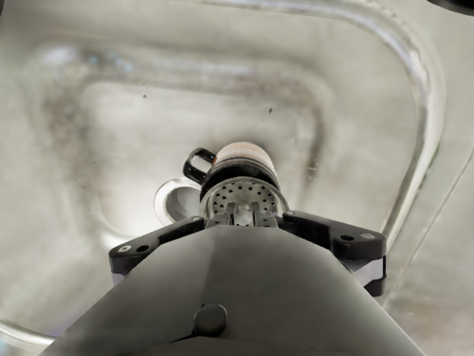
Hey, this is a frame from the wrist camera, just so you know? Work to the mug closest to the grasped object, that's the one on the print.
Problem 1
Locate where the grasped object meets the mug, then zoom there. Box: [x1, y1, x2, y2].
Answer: [180, 110, 340, 270]
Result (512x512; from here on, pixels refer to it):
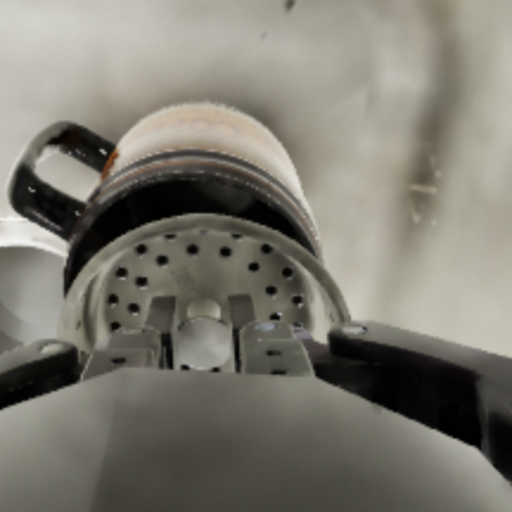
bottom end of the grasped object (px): (204, 312)
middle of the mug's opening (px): (193, 300)
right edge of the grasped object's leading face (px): (306, 316)
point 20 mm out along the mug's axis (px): (191, 334)
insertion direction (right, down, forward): [0.05, -0.36, 0.93]
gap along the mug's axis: 6.5 mm
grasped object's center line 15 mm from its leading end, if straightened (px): (203, 338)

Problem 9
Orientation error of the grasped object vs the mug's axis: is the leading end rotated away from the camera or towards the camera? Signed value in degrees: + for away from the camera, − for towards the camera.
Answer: -2
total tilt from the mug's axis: 2 degrees
